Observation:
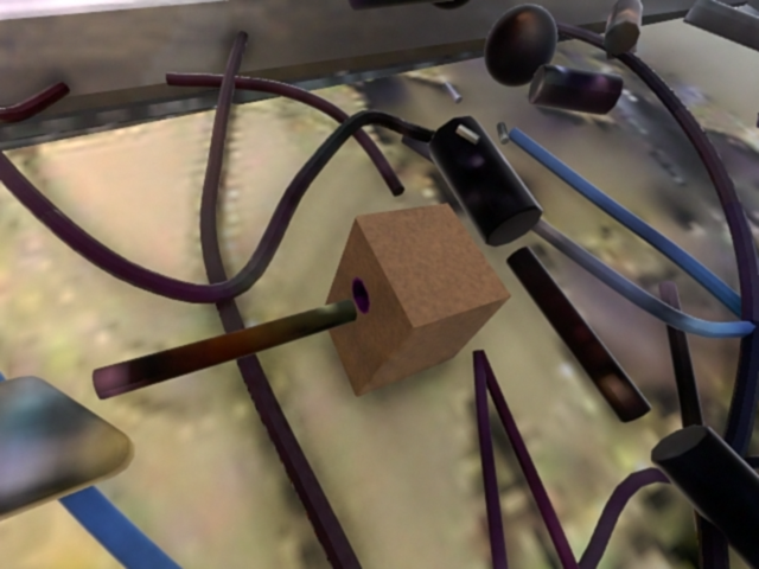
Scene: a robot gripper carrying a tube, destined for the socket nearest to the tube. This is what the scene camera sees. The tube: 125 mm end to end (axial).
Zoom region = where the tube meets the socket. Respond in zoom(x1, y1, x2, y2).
zoom(220, 210, 430, 420)
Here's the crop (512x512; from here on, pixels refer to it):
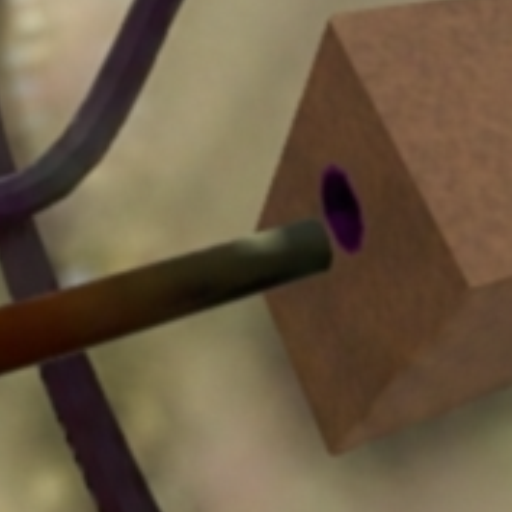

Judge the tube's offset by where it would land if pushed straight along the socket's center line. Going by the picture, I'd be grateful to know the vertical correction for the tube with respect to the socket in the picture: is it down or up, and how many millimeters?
Up, 2.7 mm

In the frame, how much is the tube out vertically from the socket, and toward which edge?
2.7 mm, toward the bottom edge

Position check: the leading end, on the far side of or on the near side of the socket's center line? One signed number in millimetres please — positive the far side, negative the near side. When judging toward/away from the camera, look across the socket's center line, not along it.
-5.8

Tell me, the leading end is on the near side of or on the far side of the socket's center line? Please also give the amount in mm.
Near side, 5.8 mm

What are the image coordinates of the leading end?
x=321, y=244

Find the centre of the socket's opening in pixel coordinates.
x=341, y=209

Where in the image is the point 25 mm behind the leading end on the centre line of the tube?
x=30, y=322

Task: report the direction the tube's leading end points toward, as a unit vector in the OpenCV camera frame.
[0.86, -0.21, 0.47]

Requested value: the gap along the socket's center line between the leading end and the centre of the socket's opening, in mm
5.4 mm

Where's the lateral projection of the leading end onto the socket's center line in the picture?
x=291, y=222

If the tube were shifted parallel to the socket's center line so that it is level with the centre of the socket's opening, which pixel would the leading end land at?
x=372, y=230

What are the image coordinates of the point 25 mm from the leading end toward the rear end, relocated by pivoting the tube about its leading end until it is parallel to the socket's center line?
x=30, y=324

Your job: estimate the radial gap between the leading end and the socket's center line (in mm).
6.4 mm
